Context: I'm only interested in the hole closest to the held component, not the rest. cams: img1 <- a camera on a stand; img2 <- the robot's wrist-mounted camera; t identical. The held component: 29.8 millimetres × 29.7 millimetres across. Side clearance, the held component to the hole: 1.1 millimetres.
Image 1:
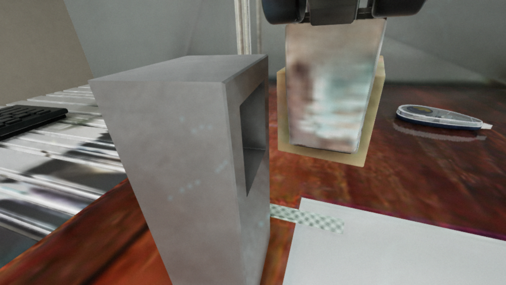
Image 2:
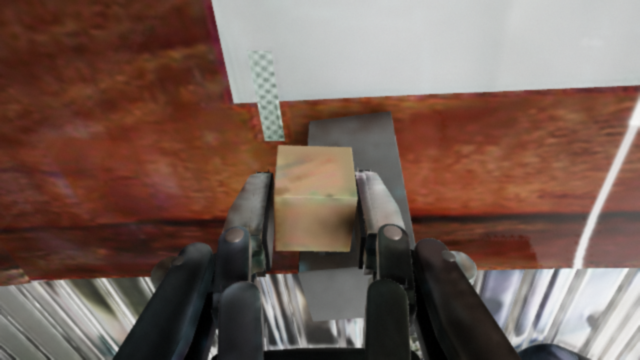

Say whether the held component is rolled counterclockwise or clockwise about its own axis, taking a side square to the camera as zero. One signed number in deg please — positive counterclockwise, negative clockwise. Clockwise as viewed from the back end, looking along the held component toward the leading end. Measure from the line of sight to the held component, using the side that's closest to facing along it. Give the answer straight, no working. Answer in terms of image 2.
3
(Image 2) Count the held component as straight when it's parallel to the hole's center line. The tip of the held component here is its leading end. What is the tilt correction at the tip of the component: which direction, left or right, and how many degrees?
Right, 12°
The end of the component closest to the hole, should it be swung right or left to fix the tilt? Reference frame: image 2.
It should be swung right.
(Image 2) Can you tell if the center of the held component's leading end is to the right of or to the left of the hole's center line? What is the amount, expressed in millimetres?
left, 18.1 mm
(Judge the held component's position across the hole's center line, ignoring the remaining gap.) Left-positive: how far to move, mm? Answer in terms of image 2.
-18.1 mm
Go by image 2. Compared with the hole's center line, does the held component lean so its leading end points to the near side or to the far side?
far side
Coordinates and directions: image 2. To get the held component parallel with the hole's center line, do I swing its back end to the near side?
no
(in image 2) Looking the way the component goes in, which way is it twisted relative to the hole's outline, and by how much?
Counterclockwise, 2°
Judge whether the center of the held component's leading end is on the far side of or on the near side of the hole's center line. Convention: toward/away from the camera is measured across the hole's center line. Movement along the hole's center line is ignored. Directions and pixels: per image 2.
near side
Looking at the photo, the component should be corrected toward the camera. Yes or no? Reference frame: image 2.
No
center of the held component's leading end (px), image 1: [290, 101]
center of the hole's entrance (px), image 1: [256, 134]
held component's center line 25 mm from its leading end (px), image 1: [358, 107]
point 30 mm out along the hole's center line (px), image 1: [345, 140]
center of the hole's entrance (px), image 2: [355, 223]
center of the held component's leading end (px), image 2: [312, 223]
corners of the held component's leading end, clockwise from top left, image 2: [278, 198], [345, 199], [349, 252], [274, 251]
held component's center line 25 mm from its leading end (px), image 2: [314, 179]
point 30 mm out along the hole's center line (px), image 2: [346, 172]
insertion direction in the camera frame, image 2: [0.16, 0.75, 0.65]
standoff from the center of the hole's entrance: 10.1 mm
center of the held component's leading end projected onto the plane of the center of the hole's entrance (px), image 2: [316, 239]
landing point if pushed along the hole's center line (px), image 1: [265, 100]
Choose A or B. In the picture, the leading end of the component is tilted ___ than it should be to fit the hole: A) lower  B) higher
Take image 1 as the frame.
B
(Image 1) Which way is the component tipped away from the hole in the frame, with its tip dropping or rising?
rising
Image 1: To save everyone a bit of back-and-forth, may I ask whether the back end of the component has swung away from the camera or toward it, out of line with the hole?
Toward
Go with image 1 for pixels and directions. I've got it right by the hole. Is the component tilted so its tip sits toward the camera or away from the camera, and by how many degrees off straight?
Tip away from the camera, 11°
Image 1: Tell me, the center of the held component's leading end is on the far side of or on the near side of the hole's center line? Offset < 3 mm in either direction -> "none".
far side
